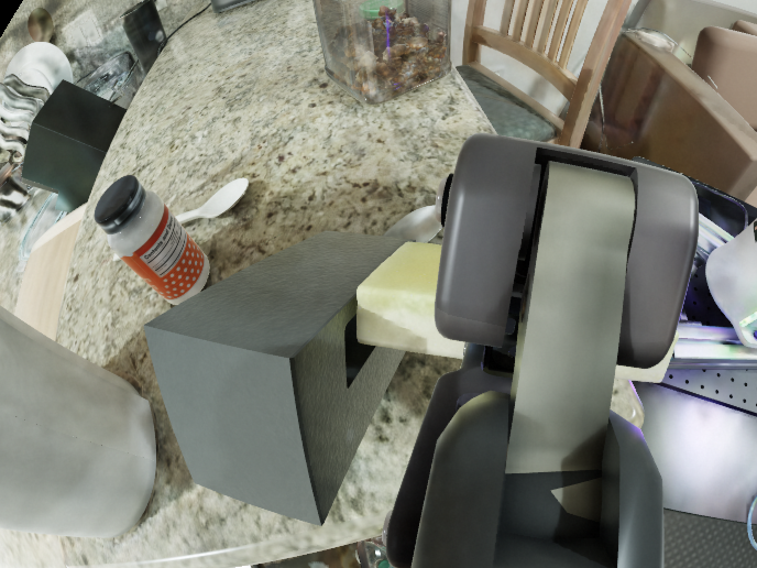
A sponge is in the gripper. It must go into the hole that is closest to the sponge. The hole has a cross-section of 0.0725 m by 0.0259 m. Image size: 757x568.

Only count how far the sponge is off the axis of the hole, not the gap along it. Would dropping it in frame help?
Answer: Yes
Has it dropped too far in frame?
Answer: No
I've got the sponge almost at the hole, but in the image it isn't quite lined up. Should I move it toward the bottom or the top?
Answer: bottom
